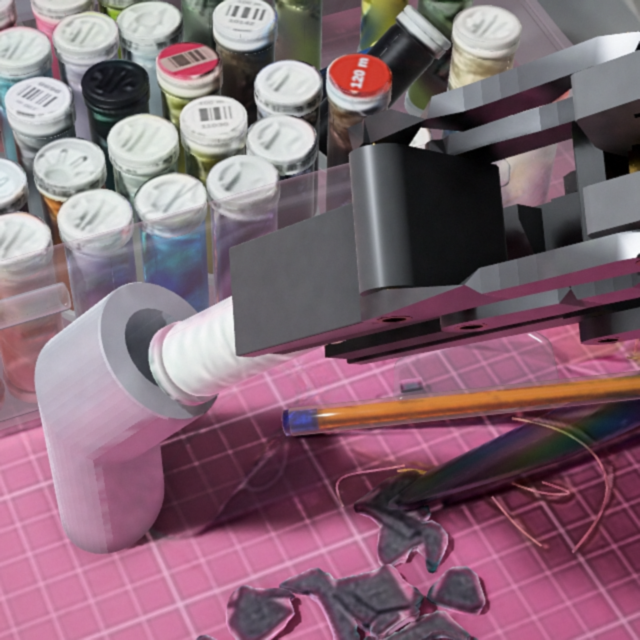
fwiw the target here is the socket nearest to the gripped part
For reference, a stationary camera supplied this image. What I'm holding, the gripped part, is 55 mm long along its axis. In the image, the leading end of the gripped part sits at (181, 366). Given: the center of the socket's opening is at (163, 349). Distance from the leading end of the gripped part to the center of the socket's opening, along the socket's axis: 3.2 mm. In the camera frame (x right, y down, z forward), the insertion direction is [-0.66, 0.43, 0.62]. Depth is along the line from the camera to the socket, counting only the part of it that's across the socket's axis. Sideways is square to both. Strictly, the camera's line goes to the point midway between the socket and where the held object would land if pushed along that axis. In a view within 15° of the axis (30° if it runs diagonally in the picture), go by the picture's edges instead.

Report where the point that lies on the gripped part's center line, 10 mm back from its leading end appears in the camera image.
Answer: (207, 352)
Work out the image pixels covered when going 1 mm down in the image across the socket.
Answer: 4.3
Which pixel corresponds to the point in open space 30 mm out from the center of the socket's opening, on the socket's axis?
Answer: (243, 293)
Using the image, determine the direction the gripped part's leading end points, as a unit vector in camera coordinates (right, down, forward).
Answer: [-0.65, 0.33, 0.69]
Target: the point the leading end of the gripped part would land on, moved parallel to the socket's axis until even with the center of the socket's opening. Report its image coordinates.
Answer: (173, 371)
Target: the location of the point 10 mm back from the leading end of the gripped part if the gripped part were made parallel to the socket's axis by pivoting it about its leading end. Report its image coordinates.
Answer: (207, 348)
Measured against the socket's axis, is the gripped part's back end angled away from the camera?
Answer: No
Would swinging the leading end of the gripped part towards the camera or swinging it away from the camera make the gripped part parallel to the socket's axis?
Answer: Towards
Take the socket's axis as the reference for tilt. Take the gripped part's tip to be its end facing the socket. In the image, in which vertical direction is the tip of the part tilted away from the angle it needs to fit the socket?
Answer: Up
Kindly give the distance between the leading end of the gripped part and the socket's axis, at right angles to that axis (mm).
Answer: 5.9
